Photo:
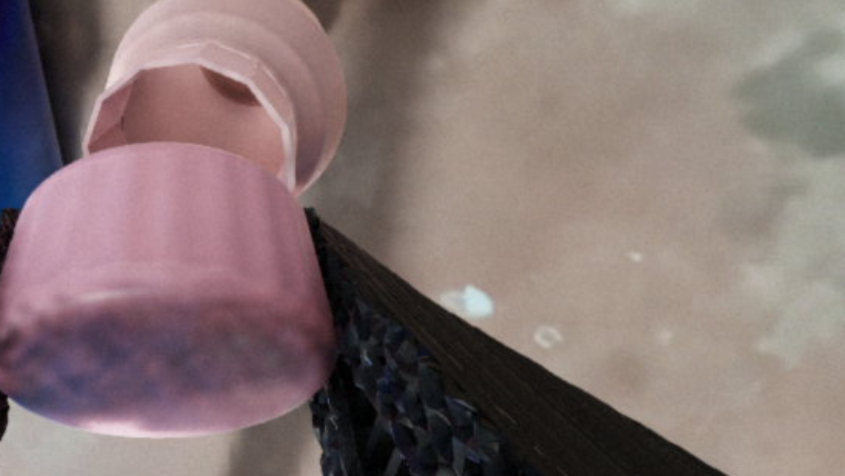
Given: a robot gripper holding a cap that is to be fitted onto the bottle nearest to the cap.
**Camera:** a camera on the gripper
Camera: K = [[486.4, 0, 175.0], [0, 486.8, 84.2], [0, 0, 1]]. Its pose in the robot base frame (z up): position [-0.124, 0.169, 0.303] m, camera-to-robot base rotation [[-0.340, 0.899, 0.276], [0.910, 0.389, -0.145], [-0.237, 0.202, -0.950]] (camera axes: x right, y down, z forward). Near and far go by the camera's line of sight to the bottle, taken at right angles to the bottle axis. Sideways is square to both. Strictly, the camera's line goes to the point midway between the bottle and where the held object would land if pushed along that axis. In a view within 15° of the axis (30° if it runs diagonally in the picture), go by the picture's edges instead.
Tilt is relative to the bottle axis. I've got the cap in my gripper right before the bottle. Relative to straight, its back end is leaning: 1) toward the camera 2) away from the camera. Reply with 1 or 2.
2
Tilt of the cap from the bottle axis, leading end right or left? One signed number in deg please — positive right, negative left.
-24
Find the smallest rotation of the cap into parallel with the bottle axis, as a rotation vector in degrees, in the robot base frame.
[22, -20, 0]
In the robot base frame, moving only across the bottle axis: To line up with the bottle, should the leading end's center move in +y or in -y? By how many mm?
-y, 3 mm
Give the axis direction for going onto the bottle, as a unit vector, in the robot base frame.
[0.00, 0.00, -1.00]
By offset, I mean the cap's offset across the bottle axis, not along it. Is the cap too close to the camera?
No.
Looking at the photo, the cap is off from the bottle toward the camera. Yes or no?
No
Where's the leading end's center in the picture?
[163, 235]
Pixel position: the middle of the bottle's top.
[183, 164]
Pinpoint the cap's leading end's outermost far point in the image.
[109, 298]
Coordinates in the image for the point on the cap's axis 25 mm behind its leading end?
[162, 377]
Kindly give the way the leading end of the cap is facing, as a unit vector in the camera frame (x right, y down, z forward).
[-0.01, -0.61, 0.79]
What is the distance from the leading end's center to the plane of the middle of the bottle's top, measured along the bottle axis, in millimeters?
16 mm
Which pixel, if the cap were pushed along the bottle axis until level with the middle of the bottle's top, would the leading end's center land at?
[181, 200]
